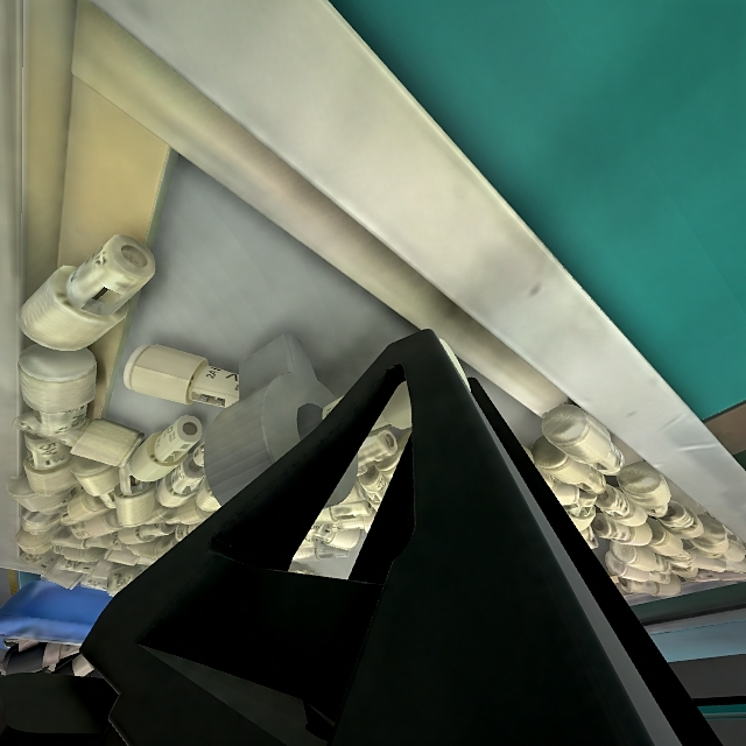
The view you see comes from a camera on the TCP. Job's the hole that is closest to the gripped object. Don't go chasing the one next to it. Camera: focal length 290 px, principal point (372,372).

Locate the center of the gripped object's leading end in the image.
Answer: (334,426)
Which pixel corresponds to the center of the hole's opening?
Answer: (318,433)
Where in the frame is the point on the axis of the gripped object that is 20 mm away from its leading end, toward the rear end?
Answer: (382,402)
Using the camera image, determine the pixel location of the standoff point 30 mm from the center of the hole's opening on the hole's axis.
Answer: (393,397)
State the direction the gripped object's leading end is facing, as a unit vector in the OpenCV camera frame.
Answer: [-0.80, 0.44, 0.41]
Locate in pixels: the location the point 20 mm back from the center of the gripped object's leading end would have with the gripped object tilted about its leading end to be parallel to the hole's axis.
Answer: (383,402)
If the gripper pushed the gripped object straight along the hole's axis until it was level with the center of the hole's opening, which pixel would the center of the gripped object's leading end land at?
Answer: (319,433)
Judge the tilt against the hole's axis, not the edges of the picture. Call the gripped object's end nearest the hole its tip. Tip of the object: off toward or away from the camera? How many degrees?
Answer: Away, 3°
